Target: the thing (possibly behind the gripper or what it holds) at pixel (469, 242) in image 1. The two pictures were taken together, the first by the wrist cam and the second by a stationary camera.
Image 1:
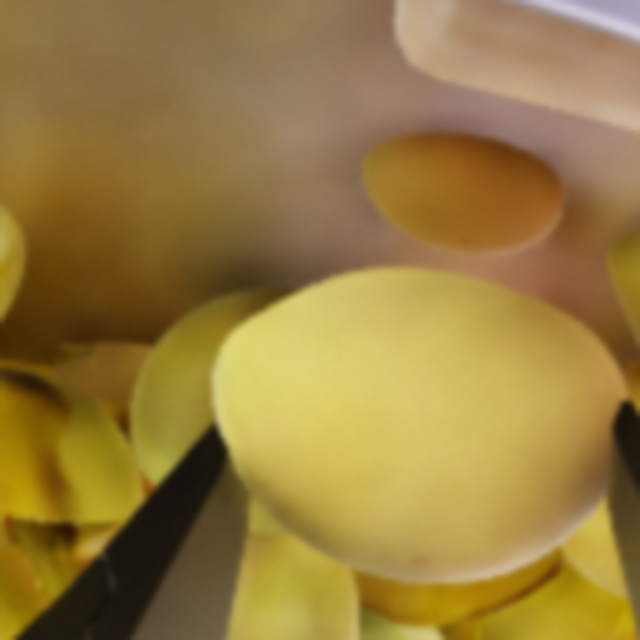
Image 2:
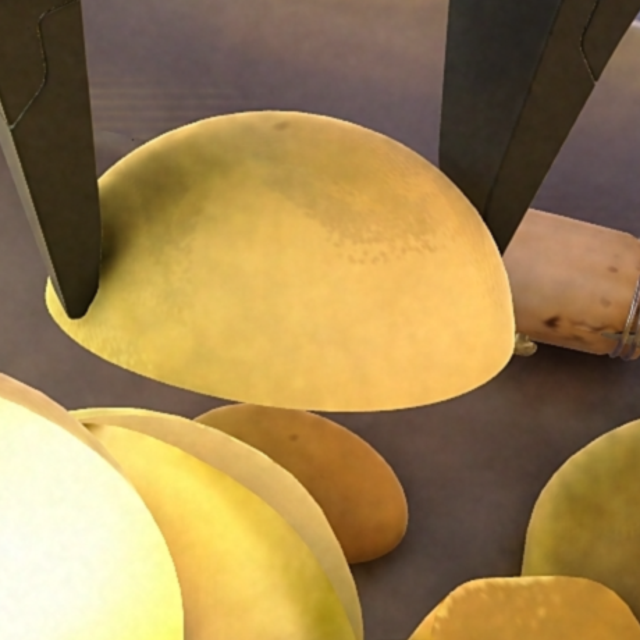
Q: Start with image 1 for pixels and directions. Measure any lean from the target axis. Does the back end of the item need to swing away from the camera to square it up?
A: Yes
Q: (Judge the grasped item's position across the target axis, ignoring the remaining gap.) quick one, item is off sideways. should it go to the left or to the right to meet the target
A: to the right
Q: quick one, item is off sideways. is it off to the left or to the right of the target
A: to the left
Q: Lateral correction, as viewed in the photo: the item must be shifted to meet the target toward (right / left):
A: Right
